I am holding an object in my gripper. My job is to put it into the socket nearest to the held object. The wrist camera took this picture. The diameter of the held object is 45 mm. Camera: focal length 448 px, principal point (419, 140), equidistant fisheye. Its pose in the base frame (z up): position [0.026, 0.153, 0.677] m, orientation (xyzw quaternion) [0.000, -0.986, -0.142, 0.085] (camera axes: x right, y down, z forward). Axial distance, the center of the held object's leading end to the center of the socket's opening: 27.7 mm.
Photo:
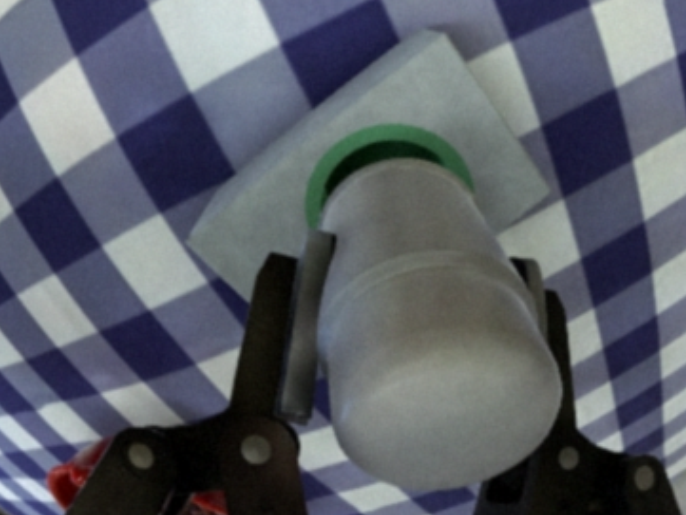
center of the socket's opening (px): (391, 207)
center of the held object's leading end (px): (401, 239)
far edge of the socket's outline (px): (406, 264)
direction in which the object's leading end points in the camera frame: [-0.14, -0.19, 0.97]
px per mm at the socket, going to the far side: 2.8
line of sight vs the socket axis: 26°
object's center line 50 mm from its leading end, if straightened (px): (440, 374)
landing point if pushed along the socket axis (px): (390, 198)
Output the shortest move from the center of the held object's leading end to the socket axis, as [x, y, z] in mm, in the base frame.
[-0.3, 3.3, 0.0]
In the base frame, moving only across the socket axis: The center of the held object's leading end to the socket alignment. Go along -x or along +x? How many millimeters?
-x, 0.3 mm
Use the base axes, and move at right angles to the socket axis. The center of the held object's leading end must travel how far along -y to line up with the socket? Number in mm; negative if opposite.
-3.3
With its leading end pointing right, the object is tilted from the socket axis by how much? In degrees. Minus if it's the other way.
0
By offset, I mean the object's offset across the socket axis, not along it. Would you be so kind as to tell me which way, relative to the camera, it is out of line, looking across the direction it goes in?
Toward the camera
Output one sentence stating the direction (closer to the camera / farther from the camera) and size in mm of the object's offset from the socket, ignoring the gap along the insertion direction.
The object is 3.3 mm closer to the camera.
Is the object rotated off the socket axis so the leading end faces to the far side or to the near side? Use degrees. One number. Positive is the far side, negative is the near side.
5
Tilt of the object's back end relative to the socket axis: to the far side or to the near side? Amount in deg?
near side, 5°
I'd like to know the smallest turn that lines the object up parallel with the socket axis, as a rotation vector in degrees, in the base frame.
[-5, -2, 0]
